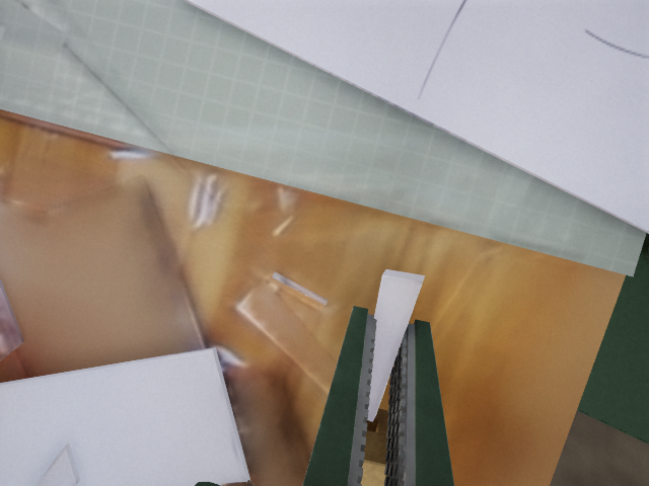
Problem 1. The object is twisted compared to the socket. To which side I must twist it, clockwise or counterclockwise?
Counterclockwise
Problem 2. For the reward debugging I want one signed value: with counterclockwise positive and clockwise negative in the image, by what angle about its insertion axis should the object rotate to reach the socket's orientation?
14°
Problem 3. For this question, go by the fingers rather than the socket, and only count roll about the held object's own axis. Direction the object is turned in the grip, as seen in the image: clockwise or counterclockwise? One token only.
clockwise
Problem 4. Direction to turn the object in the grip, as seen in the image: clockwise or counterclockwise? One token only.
counterclockwise
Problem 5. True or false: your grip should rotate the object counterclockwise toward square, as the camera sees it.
True
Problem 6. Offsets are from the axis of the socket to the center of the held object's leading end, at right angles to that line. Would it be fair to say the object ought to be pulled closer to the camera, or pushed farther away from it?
pulled
